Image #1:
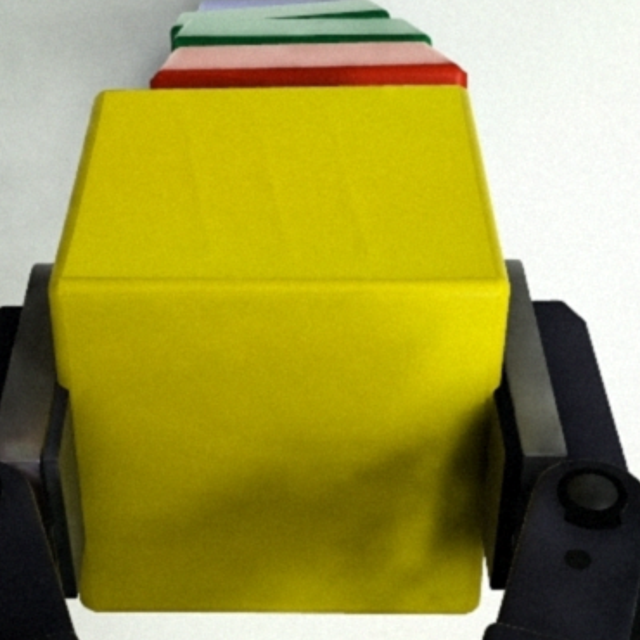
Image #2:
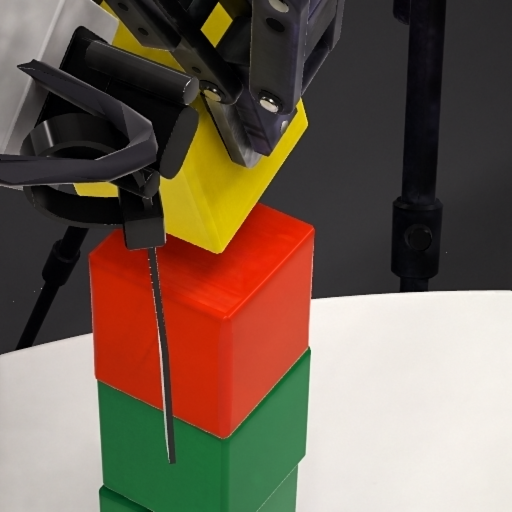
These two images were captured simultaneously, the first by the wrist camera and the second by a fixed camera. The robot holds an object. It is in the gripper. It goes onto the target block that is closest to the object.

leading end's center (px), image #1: [281, 242]
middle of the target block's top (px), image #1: [309, 222]
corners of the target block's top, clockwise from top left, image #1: [147, 71], [468, 63], [465, 366], [159, 372]
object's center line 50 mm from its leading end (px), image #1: [284, 472]
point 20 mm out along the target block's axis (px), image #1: [314, 249]
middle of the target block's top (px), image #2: [202, 238]
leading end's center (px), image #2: [192, 160]
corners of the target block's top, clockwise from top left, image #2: [84, 253], [179, 167], [317, 224], [228, 317]
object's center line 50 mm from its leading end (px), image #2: [154, 51]
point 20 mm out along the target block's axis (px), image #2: [202, 185]
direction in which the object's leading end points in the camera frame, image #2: [0.17, 0.54, 0.83]
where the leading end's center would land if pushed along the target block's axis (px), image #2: [193, 228]
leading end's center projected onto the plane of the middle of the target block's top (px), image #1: [279, 208]
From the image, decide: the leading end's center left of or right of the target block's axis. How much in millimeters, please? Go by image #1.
left, 4.8 mm
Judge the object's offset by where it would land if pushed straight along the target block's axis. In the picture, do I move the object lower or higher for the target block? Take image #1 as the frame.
Move it lower in the picture.
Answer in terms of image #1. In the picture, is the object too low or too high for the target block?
It's too high in the picture.
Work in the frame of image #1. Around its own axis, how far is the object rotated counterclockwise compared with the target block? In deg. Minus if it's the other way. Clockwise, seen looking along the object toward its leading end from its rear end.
0
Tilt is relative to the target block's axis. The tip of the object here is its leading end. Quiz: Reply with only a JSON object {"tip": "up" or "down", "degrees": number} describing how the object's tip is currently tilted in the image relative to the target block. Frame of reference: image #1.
{"tip": "up", "degrees": 20}
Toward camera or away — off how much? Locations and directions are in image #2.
4.6 mm away from the camera.
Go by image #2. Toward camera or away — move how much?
4.6 mm toward the camera.
